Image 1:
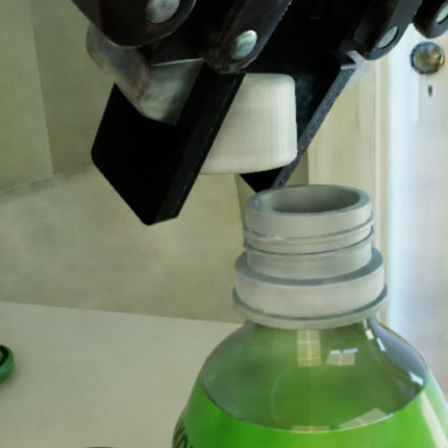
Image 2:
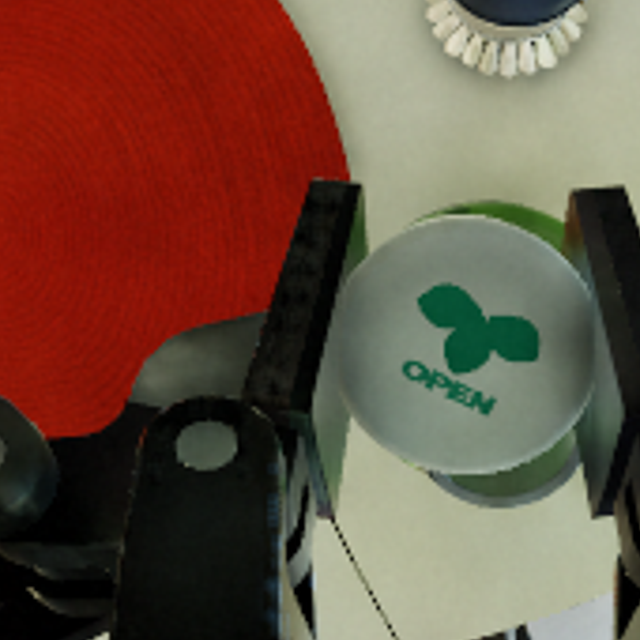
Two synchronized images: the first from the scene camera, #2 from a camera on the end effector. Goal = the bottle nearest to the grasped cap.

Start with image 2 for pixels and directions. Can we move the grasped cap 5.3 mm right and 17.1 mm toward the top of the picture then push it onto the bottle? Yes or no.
No. That move goes the wrong way. Shift the grasped cap 5.3 mm right and 17.1 mm toward the bottom of the picture. Then push it straight on.
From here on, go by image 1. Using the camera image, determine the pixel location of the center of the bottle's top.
(307, 198)
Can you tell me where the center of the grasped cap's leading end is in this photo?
(225, 161)
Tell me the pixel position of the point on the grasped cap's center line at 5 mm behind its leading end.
(224, 137)
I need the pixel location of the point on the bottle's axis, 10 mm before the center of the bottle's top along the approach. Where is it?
(306, 149)
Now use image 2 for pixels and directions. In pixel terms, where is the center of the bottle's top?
(502, 432)
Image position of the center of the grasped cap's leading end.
(463, 326)
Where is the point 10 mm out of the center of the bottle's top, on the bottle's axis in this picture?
(506, 455)
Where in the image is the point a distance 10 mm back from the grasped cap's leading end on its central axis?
(464, 340)
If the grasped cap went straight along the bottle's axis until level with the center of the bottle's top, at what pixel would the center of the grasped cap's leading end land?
(463, 318)
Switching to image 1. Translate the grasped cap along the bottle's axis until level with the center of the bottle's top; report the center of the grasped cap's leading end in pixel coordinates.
(227, 193)
